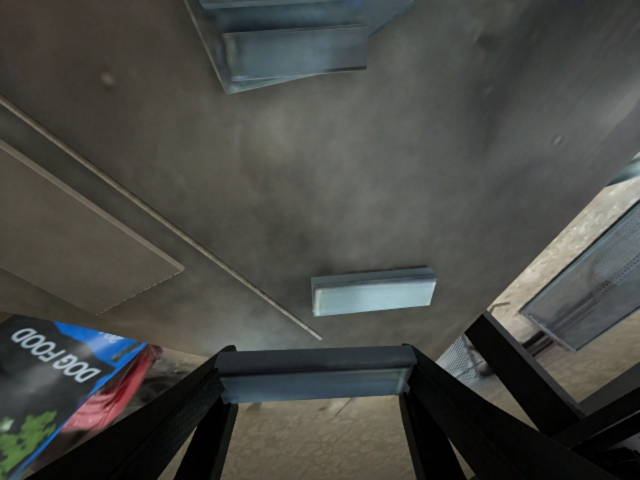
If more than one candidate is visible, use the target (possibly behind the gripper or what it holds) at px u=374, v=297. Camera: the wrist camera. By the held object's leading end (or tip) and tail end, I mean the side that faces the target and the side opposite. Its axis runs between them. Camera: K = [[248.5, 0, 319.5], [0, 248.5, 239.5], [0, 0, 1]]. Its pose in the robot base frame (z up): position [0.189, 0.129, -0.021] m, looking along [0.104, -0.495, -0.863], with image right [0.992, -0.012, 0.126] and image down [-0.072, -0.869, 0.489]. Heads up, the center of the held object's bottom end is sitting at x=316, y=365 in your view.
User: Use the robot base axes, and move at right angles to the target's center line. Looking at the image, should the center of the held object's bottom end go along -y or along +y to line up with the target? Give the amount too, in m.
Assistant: -y, 0.0016 m
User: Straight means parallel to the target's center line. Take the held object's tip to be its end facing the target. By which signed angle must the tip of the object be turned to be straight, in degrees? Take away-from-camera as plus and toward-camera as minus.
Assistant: -2°
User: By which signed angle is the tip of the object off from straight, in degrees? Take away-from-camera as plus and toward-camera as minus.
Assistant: +2°
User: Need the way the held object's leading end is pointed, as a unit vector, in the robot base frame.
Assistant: [0.08, -0.01, -1.00]
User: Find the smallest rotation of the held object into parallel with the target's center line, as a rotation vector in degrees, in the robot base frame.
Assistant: [1, 4, 0]
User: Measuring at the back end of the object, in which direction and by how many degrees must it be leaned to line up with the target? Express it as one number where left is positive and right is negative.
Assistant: -4°
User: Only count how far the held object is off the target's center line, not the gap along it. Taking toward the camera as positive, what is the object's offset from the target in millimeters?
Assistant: 9.2 mm
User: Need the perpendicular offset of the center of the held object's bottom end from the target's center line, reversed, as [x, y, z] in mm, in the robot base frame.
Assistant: [31.3, -1.6, 0.0]
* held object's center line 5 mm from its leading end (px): x=317, y=379
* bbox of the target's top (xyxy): [312, 275, 438, 318]
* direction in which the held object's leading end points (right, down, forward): [-0.05, -0.48, 0.87]
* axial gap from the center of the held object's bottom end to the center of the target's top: 0.0318 m
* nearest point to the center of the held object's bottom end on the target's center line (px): x=402, y=357
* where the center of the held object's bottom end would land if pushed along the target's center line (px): x=308, y=301
